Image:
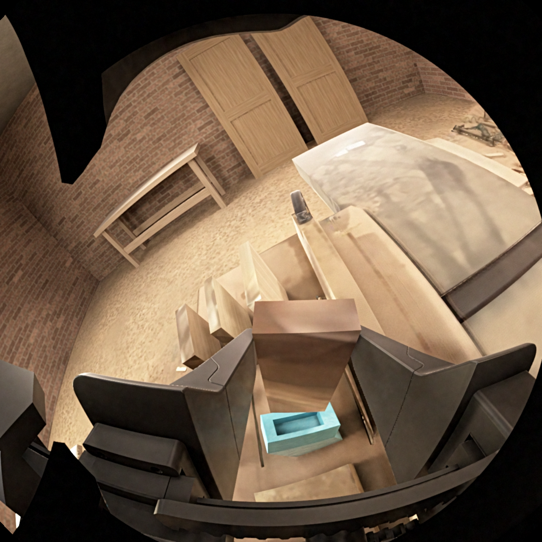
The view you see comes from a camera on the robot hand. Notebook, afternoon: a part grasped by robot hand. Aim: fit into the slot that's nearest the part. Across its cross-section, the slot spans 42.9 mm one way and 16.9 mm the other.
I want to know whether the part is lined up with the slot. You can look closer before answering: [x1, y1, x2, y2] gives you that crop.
[150, 180, 450, 480]
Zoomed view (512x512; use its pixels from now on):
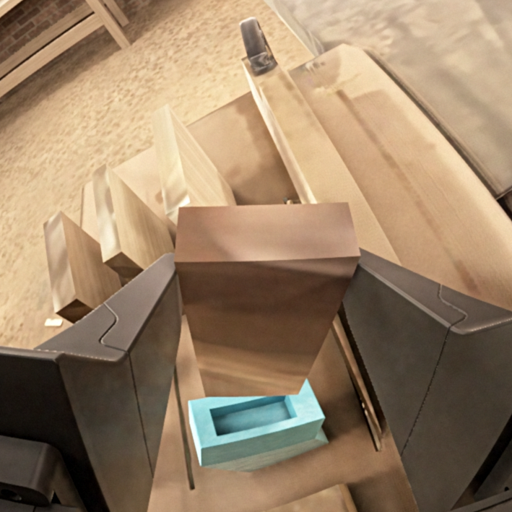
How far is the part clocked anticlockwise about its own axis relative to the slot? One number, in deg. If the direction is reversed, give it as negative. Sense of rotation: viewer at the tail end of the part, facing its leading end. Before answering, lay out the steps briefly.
Across its leading end, its midline runs from x=206, y=381 to x=297, y=378
Matched to the slot, that would run from x=207, y=391 to x=295, y=368
So it's rolled about 15° clockwise
Answer: -15
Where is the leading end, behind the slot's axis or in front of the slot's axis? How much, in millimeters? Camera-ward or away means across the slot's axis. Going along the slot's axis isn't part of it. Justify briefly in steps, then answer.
Leading end at x=251, y=380, slot at x=253, y=413
Gap along the axis ≈ 33.3 mm
Pushed straight in, it lands at x=246, y=412
Its miss has a component of 0.4 px away from the viewer
Scale that way ≈ 1.63 px/mm
Offset = 0.4 / 1.63 = 0.2 mm
Answer: Behind, 0.2 mm
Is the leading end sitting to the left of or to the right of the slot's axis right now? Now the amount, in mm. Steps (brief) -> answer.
Leading end at x=251, y=380, slot at x=253, y=413
Gap along the axis ≈ 33.3 mm
Pushed straight in, it lands at x=246, y=412
Its miss has a component of 6.9 px to the left
Scale that way ≈ 1.93 px/mm
Offset = 6.9 / 1.93 = 3.6 mm
Answer: Left, 3.6 mm
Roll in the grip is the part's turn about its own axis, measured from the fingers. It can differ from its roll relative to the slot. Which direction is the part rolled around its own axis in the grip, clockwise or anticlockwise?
Clockwise
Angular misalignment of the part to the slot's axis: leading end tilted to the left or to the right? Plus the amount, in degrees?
0°
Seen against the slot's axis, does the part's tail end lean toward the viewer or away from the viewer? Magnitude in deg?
Toward, 15°
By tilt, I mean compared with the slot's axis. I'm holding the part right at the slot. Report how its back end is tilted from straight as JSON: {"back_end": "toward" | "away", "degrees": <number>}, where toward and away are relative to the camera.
{"back_end": "toward", "degrees": 15}
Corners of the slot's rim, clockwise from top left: x=209, y=409, x=287, y=391, x=297, y=416, x=216, y=436
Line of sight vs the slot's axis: 27°
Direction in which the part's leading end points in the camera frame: [0.06, 0.72, 0.69]
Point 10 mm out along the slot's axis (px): x=255, y=405
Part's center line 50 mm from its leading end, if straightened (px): x=261, y=312
